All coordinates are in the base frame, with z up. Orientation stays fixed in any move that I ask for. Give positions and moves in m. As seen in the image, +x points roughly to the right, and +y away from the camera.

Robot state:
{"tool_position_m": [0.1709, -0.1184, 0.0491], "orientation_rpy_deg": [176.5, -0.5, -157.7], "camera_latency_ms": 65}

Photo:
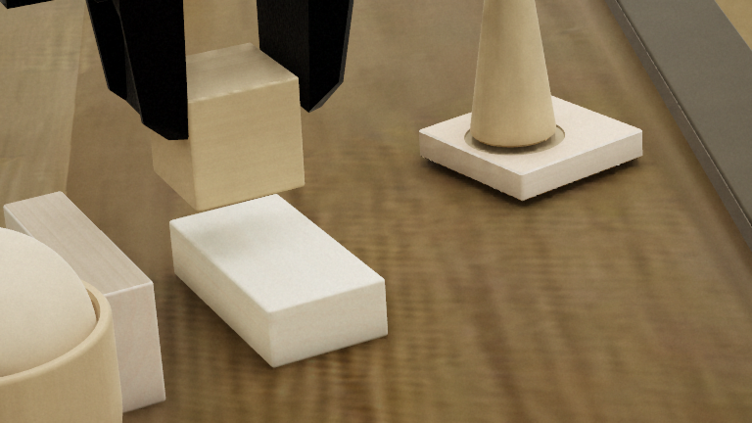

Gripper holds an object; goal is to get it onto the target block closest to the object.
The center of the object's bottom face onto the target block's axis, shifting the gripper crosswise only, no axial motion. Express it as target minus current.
[0.0093, -0.0076, 0.0000]

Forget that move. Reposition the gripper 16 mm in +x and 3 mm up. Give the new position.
[0.1869, -0.1184, 0.0521]

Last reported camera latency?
65 ms
